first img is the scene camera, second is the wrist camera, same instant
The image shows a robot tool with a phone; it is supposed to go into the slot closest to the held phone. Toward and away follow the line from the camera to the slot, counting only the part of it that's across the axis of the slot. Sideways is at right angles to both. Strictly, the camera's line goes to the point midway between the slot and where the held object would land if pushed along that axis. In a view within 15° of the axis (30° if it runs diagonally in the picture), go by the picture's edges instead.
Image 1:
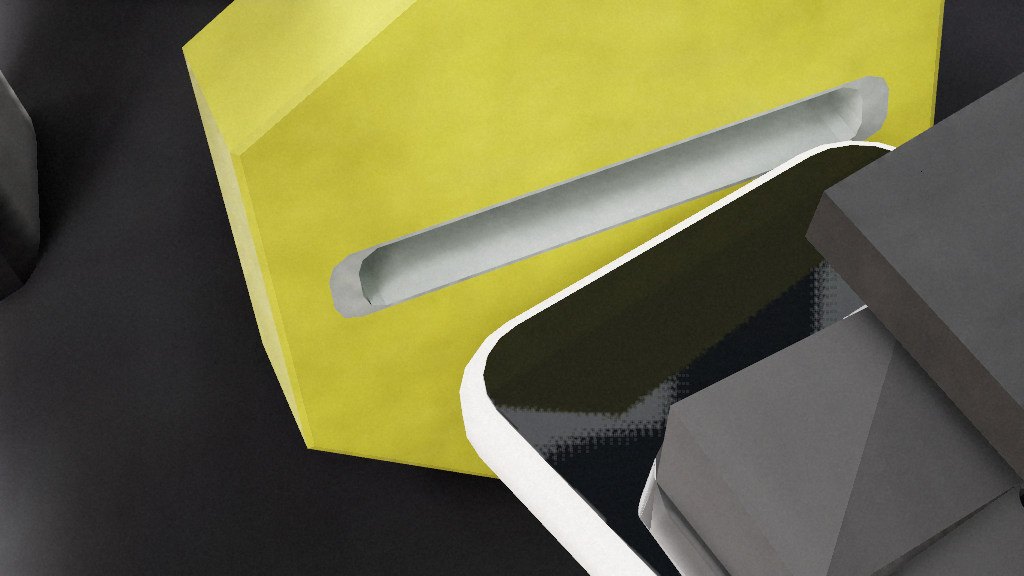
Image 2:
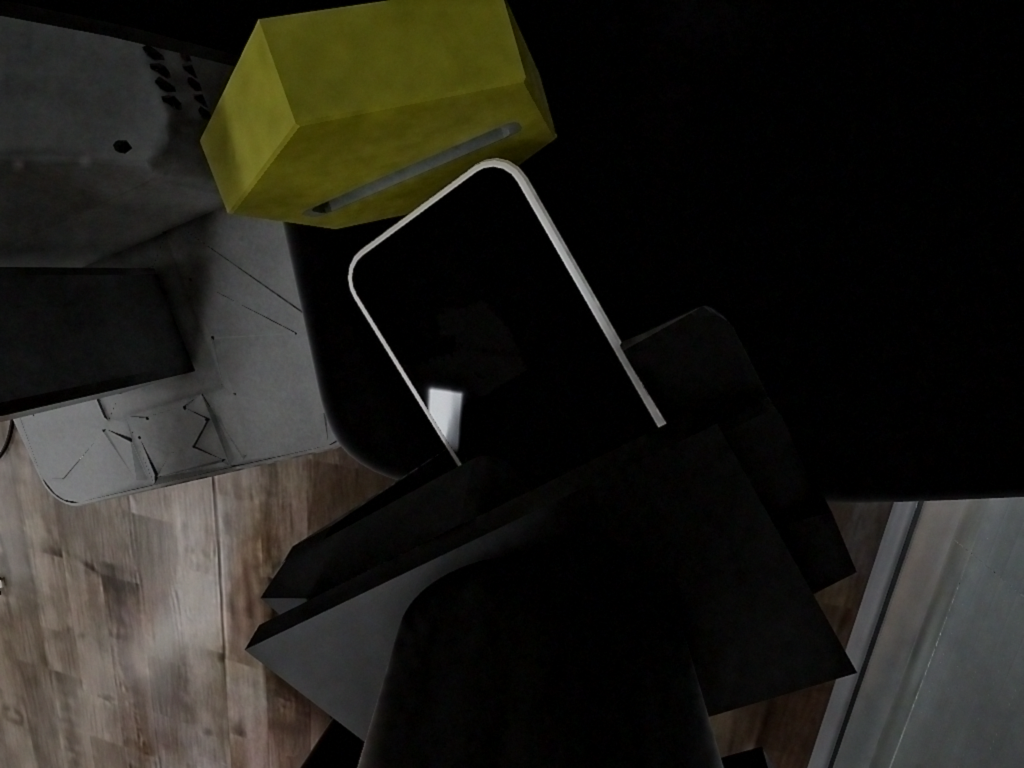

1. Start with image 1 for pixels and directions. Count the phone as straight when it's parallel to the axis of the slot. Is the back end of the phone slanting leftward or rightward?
It slants rightward.

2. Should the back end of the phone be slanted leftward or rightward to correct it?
It should be slanted leftward.

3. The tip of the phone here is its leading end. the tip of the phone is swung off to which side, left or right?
left
